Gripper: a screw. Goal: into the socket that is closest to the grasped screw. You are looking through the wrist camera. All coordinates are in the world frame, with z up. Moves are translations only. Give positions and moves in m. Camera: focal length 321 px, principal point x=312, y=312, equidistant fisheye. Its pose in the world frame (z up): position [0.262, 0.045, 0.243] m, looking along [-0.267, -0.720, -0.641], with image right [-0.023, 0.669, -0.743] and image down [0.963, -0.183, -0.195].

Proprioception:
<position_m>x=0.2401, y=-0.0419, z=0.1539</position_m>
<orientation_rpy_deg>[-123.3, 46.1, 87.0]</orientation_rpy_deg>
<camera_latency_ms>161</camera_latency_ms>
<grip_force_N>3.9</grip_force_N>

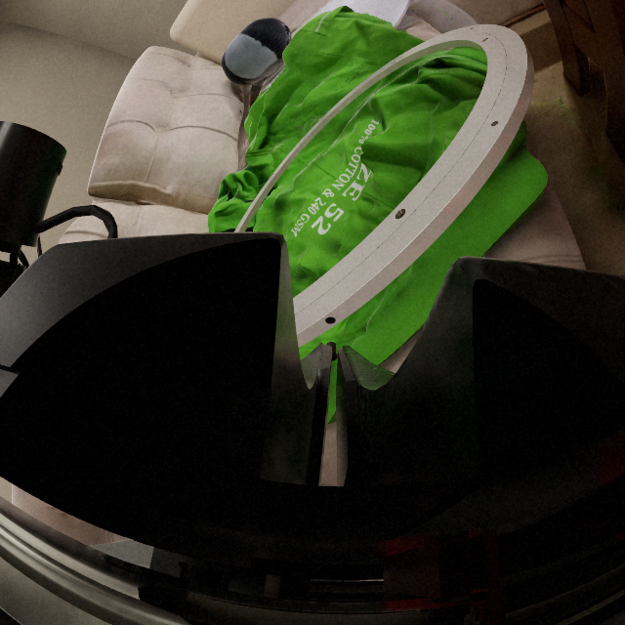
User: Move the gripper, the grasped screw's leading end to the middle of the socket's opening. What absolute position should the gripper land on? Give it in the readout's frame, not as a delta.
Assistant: x=0.2298, y=-0.0411, z=0.1551
